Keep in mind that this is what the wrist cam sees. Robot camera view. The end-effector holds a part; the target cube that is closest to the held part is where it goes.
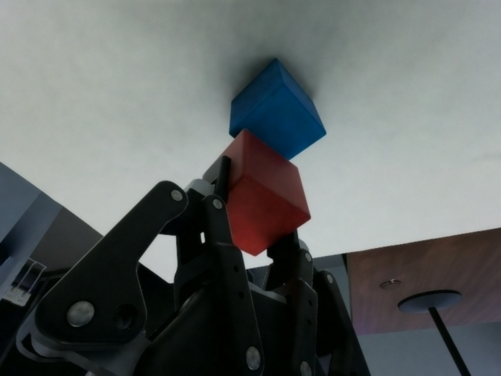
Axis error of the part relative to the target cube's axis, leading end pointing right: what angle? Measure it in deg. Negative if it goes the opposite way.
0
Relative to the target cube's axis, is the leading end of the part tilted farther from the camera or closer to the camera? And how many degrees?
farther, 5°
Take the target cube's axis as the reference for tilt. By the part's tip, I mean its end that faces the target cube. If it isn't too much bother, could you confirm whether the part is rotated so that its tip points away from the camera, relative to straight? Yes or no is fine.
Yes
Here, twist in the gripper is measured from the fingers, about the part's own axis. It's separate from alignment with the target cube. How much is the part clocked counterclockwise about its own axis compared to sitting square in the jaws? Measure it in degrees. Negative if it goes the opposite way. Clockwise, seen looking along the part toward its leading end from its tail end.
2
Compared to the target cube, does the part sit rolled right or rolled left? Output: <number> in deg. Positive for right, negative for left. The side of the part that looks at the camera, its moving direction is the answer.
-6
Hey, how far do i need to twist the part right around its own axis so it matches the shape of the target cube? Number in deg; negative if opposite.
6
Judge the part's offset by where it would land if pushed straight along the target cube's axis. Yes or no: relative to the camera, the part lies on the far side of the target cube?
Yes
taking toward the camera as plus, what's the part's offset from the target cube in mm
-19 mm
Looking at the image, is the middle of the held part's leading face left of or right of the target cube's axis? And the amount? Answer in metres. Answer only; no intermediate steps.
left, 0.023 m
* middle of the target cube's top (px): [278, 134]
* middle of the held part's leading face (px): [249, 171]
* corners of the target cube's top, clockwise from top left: [227, 134], [283, 83], [328, 134], [274, 172]
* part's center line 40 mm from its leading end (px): [250, 211]
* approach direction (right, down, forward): [-0.02, -0.71, 0.70]
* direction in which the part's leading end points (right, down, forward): [-0.01, -0.66, 0.75]
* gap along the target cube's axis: 0.014 m
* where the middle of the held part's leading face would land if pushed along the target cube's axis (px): [249, 158]
